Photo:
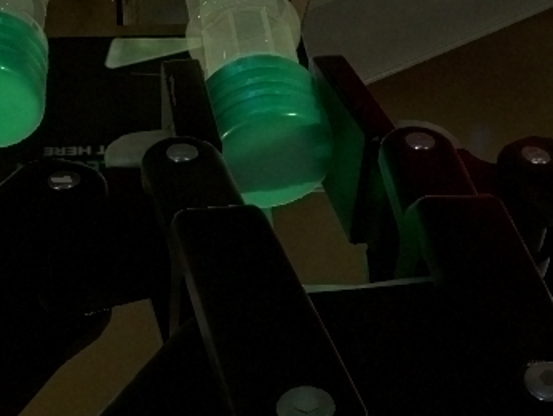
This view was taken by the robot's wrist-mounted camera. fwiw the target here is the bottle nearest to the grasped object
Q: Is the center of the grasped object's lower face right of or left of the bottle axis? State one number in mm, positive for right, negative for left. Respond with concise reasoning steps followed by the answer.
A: Leading end at [256, 103], bottle at [253, 86]
Gap along the axis ≈ 4.7 mm
Pushed straight on, it lands at [253, 87]
Its miss has a component of 0.5 px left
Scale that way ≈ 4.87 px/mm
Offset = 0.5 / 4.87 = 0.1 mm
So: -0.1

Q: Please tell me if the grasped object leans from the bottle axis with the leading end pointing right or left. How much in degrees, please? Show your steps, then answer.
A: Leading end at [256, 103]
10 mm back along its center line: [264, 137]
If it were straight, that would be at [263, 140]
The difference has a component of 1.6 px right
At about 5.19 px/mm, that's 1.6 / 5.19 = 0.3 mm
Its back end leans asin(0.3 / 10) = 2° that way, so its leading end points left
So: Left, 2°

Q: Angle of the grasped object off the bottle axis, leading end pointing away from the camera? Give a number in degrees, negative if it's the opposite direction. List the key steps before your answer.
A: If it were straight, the grasped object would be seen about 45° from end-on
It's seen about 41° from end-on
Its back end leans 45 - 41 = 4° toward the camera, so its leading end points away from the camera
So: 4
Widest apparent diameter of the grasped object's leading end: 127 px
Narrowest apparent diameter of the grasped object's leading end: 97 px
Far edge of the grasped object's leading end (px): [265, 149]
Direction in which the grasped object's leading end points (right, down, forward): [0.01, -0.65, 0.76]
